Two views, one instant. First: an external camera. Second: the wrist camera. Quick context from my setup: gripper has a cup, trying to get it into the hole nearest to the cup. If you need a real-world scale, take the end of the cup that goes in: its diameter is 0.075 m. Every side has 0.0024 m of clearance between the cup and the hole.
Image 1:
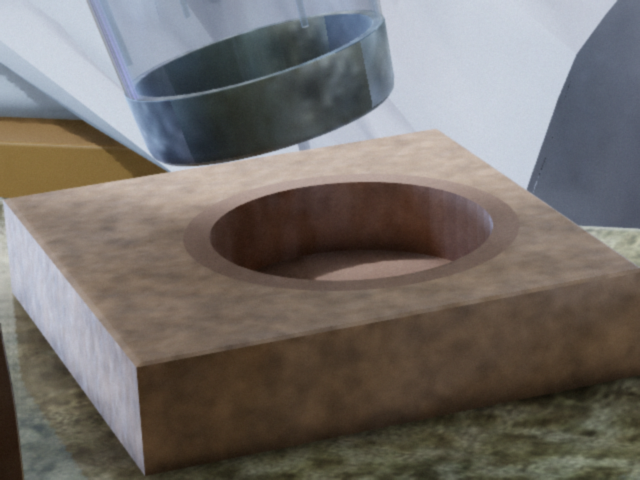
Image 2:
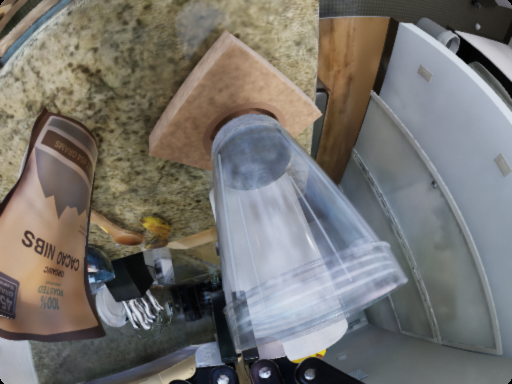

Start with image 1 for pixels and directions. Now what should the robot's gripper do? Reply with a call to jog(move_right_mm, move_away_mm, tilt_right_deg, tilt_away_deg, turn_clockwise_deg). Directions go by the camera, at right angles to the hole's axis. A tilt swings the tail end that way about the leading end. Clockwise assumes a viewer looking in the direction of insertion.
jog(20.0, -4.1, 13, -4, 0)

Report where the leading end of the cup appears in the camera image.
(274, 124)

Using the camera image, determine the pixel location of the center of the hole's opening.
(350, 228)

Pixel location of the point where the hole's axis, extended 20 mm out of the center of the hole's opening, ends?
(347, 161)

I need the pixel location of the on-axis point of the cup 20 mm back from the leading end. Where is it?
(254, 56)

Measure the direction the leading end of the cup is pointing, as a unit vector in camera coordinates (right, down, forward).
[0.27, 0.92, 0.27]

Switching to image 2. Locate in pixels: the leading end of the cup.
(249, 146)

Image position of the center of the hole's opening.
(245, 136)

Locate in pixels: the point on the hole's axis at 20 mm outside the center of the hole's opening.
(251, 150)

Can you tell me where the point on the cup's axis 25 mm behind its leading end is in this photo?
(256, 162)

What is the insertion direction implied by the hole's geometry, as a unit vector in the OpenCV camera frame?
[-0.30, -0.84, 0.45]

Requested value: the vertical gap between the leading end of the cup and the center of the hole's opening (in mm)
31

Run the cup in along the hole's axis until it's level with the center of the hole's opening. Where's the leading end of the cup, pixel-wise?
(240, 124)

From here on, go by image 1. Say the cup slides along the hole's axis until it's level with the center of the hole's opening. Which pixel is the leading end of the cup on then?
(280, 227)
